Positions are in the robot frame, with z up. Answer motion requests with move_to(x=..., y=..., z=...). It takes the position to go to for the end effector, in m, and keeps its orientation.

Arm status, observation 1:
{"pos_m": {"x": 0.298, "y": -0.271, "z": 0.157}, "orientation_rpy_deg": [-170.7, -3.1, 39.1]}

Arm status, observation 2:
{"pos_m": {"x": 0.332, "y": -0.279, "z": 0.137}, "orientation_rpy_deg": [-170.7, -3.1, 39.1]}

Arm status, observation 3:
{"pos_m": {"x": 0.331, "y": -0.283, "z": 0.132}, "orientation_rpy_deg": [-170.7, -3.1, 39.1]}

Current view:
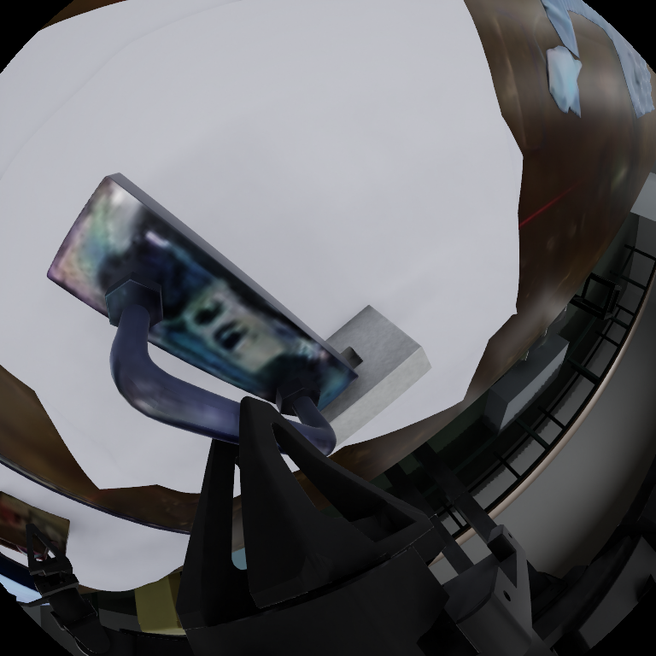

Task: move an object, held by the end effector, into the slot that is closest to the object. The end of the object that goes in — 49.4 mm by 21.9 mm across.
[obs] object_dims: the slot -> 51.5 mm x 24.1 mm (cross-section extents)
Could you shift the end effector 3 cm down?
move_to(x=0.331, y=-0.283, z=0.102)
